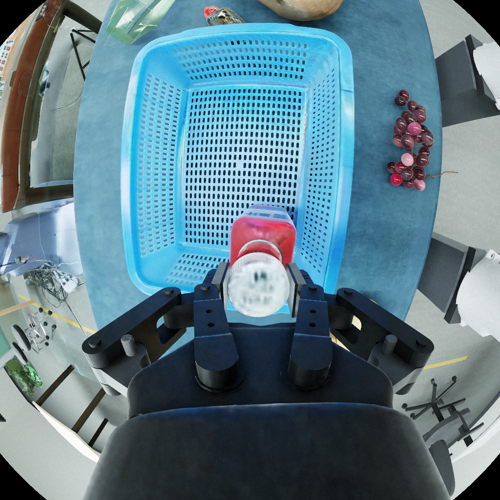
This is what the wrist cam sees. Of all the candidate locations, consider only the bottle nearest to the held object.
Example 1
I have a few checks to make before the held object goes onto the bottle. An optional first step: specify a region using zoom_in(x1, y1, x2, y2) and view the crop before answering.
zoom_in(200, 220, 300, 320)
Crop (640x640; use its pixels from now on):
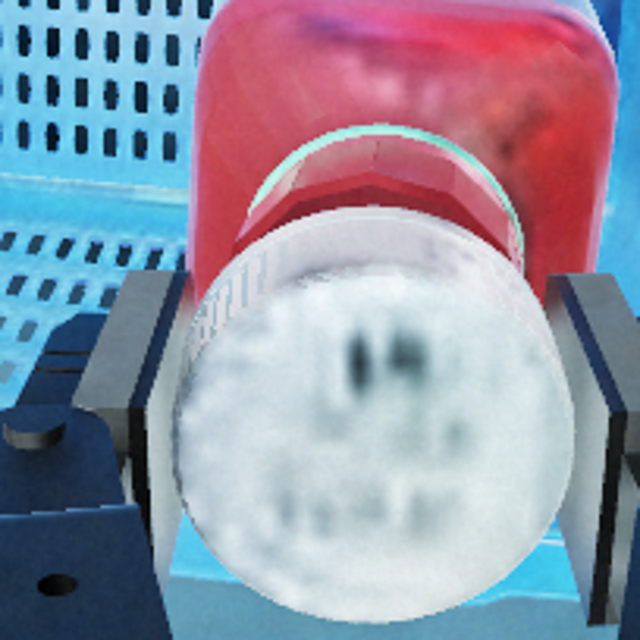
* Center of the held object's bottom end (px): (369, 386)
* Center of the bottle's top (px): (370, 322)
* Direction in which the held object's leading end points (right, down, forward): [0.01, -0.29, 0.96]
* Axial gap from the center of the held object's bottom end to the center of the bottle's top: 7.7 mm
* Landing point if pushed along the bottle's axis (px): (374, 357)
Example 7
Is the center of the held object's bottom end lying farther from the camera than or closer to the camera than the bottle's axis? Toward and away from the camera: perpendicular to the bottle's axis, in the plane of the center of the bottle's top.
Farther
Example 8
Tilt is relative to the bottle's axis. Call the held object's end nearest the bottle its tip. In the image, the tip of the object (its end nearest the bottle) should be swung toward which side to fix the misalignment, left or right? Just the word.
right
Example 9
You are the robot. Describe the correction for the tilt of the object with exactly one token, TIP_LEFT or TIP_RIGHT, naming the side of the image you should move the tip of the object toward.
TIP_RIGHT
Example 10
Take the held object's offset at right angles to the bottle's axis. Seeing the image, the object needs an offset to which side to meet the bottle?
The left
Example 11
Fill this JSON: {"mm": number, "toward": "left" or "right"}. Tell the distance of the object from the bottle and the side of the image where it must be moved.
{"mm": 1.2, "toward": "left"}
